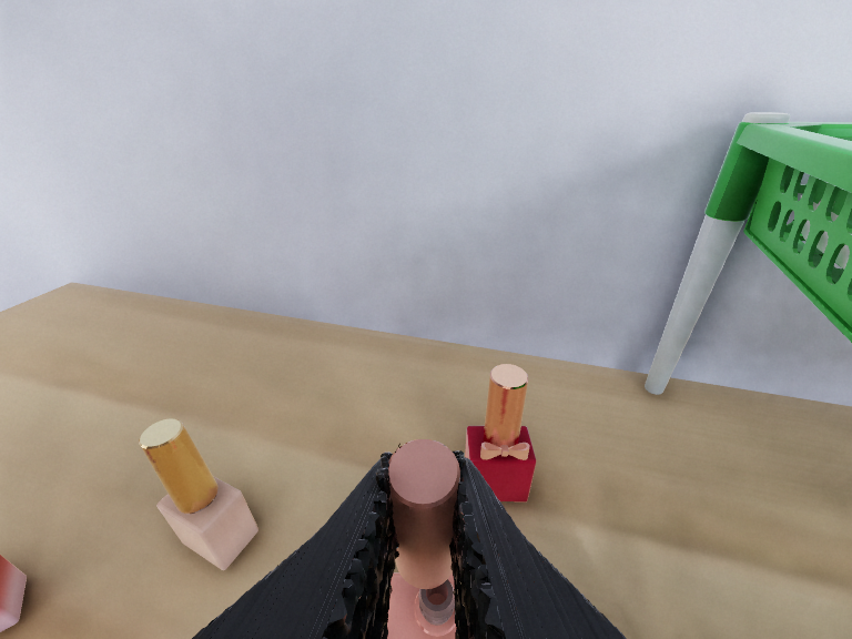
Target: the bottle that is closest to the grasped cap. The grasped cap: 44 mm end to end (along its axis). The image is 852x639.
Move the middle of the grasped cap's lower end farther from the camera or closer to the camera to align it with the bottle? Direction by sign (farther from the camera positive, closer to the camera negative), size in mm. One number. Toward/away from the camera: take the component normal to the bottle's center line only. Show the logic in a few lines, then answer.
Bottom at (425, 552), bottle at (436, 592)
Gap along the axis ≈ 20.5 mm
Pushed straight on, it lands at (426, 586)
Its miss has a component of 5.8 px farther from the camera
Scale that way ≈ 3.73 px/mm
Offset = 5.8 / 3.73 = 1.6 mm
Answer: -1.6

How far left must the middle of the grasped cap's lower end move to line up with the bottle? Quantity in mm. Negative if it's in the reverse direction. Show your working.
Bottom at (425, 552), bottle at (436, 592)
Gap along the axis ≈ 20.5 mm
Pushed straight on, it lands at (426, 586)
Its miss has a component of 9.9 px left
Scale that way ≈ 3.25 px/mm
Offset = 9.9 / 3.25 = 3.0 mm
Answer: -3.0

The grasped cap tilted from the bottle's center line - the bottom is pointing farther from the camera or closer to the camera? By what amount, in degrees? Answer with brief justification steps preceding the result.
Bottom at (425, 552)
30 mm back along its center line: (424, 501)
If it were straight, that would be at (423, 488)
The difference has a component of 13.2 px closer to the camera
At about 3.99 px/mm, that's 13.2 / 3.99 = 3.3 mm
Its back end leans asin(3.3 / 30) = 6° that way, so its bottom points farther from the camera
Answer: 6 degrees farther
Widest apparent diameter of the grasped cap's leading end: 69 px
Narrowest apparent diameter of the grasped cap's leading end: 61 px
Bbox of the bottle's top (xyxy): [420, 573, 453, 611]
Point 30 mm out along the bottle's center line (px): (436, 540)
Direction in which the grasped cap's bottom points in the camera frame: [0.01, 0.78, 0.62]
